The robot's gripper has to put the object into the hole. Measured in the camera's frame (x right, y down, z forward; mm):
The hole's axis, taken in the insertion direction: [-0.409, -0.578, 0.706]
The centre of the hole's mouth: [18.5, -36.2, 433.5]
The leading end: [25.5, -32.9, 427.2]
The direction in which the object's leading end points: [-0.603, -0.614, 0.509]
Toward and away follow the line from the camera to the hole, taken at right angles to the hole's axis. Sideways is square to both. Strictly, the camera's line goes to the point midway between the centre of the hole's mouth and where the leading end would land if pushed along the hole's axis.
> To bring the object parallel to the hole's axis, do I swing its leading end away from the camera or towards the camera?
Away
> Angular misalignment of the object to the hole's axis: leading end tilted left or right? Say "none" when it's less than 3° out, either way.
Left
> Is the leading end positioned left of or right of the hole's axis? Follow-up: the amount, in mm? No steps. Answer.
4 mm right
